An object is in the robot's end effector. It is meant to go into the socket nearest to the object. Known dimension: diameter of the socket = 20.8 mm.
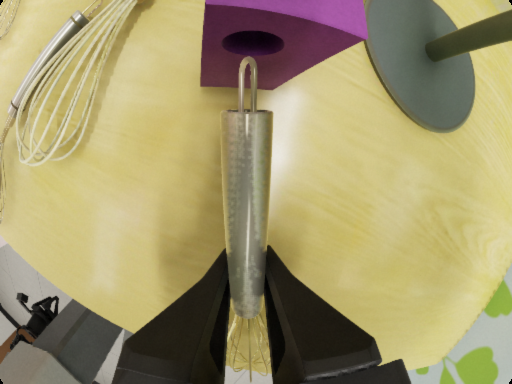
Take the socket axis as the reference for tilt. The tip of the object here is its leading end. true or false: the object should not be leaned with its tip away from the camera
false
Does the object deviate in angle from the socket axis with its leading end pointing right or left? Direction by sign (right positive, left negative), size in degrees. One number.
-0.8
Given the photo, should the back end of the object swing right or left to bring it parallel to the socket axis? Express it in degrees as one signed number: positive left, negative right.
0.8
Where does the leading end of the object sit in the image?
(247, 56)
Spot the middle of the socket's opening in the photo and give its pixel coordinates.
(252, 44)
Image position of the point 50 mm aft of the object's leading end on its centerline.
(246, 195)
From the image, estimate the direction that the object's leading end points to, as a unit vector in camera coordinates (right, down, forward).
[0.02, -0.91, -0.42]
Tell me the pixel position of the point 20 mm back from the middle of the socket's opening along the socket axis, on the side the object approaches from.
(251, 100)
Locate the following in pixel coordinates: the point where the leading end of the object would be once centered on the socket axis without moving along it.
(252, 56)
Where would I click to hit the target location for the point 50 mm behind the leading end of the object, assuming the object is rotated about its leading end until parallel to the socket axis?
(244, 206)
